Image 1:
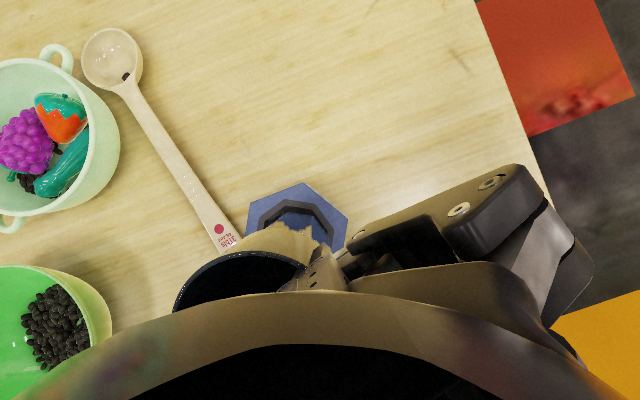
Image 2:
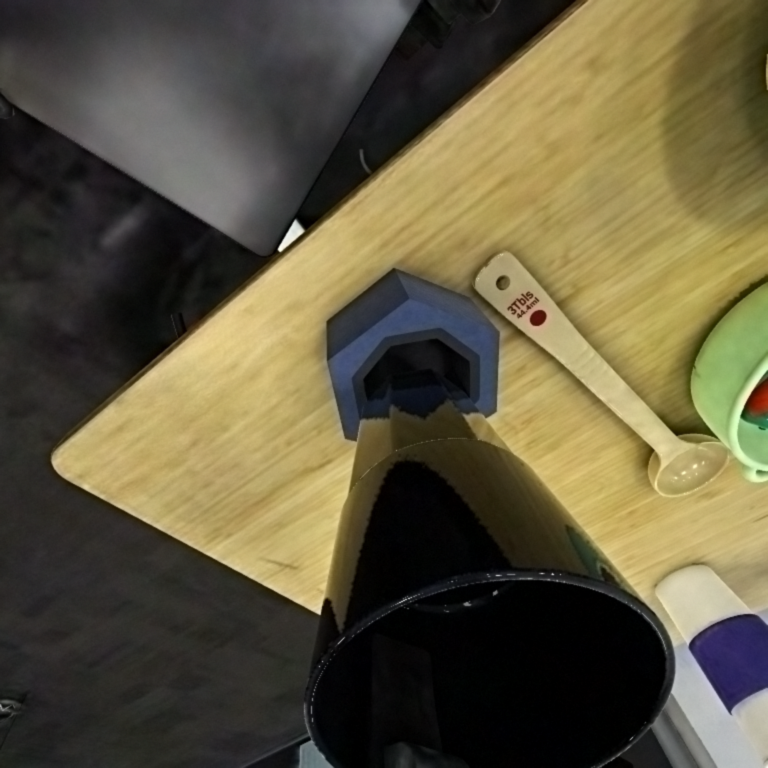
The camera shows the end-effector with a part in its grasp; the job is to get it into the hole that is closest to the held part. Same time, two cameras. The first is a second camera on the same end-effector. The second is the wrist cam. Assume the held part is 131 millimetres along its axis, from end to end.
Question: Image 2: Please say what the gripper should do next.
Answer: Tilt the part's tail end 10° further from the camera, pivoting on its leading end. Move the part 6.1 mm to the right. Then guide it straight in.
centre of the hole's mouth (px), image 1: [293, 239]
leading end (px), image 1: [296, 242]
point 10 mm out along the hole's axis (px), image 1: [291, 240]
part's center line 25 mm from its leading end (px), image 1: [292, 253]
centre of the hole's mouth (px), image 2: [418, 389]
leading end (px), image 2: [415, 417]
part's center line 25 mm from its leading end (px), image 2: [422, 442]
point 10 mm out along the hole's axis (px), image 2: [421, 399]
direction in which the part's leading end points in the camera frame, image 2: [-0.05, -0.39, 0.92]
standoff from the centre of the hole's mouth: 23.0 mm
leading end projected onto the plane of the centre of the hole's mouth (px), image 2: [407, 392]
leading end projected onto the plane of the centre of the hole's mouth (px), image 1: [300, 239]
